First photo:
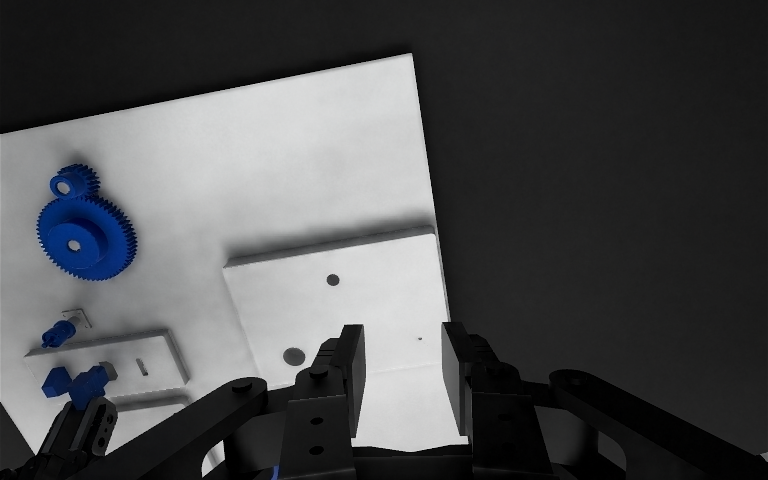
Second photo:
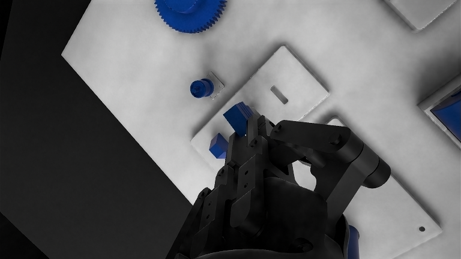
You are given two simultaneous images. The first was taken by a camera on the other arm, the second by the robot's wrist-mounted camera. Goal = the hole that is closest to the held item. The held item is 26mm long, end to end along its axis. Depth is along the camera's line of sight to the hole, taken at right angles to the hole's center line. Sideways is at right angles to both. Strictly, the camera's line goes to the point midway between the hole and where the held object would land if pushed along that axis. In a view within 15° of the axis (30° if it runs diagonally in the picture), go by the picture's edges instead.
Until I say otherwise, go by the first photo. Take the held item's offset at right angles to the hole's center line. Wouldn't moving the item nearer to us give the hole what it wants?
No

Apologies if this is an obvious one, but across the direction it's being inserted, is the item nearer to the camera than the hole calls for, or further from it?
nearer

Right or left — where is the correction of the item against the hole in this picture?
Right

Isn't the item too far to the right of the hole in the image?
No

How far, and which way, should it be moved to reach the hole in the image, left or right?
2.3 mm right
